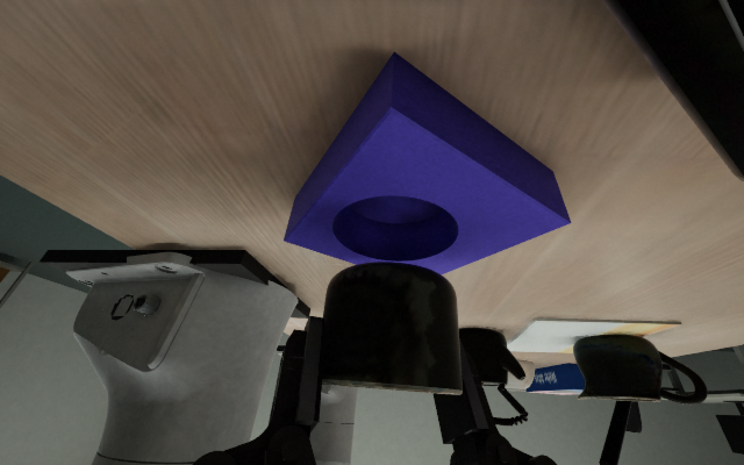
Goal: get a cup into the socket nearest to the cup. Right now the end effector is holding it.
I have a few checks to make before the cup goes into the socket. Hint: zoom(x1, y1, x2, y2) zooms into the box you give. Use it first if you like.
zoom(240, 130, 520, 410)
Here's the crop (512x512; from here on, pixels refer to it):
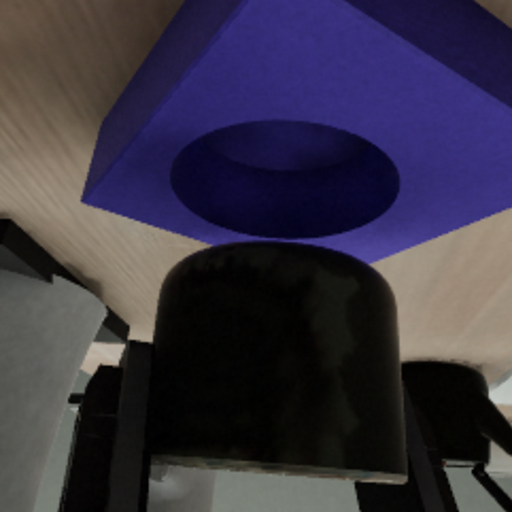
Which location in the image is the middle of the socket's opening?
[282, 190]
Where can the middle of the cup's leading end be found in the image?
[277, 277]
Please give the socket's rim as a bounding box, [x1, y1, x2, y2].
[170, 120, 400, 239]
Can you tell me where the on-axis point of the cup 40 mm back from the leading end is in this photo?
[270, 452]
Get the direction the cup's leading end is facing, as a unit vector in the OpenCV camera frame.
[0.07, -0.87, 0.48]
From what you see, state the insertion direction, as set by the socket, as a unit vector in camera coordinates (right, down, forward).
[0.07, -0.86, 0.51]
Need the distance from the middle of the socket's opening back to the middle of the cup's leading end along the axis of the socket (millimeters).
23.2 mm
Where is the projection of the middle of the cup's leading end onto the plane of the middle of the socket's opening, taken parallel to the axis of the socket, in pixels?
[280, 198]
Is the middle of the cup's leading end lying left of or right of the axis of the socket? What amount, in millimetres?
Left, 0.6 mm
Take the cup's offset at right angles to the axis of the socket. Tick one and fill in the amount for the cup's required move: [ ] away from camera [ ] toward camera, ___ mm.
Toward camera, 4.3 mm
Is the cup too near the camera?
No
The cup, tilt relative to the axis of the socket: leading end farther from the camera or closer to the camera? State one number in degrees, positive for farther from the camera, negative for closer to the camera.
-2
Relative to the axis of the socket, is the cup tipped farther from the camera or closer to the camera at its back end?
Farther
